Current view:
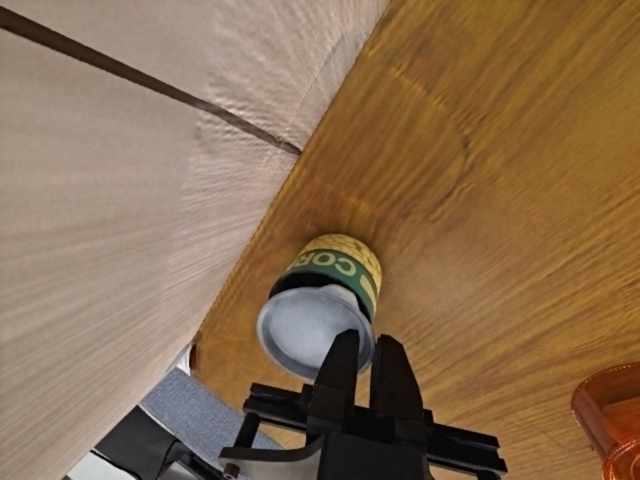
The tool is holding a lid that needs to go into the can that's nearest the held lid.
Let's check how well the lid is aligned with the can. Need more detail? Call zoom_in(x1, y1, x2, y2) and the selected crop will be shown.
zoom_in(240, 220, 420, 400)
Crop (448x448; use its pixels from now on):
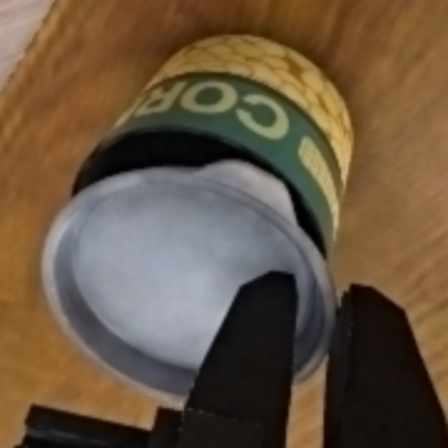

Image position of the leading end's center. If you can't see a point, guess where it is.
(190,273)

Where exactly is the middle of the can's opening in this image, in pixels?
(191,243)

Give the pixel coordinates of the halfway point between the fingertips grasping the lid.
(314,305)

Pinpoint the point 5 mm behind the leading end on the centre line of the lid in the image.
(186,289)

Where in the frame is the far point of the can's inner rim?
(155,322)

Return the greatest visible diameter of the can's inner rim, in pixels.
263 px

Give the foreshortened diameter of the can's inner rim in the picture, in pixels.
192 px

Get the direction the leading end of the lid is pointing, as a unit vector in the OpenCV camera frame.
[0.20, -0.39, 0.90]

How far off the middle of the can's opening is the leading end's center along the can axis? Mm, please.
6 mm

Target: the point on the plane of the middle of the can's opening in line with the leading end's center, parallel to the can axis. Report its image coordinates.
(199,255)

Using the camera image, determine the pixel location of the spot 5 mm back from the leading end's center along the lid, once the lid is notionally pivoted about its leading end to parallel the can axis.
(183,288)

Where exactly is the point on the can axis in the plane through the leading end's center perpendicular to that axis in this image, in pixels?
(183,261)

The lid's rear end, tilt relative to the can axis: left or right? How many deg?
right, 5 deg

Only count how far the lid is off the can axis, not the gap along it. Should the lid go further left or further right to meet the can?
left

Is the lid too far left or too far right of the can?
right

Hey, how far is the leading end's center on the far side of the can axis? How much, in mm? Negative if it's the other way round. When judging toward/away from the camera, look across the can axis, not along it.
2

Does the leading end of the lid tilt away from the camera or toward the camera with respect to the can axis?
away
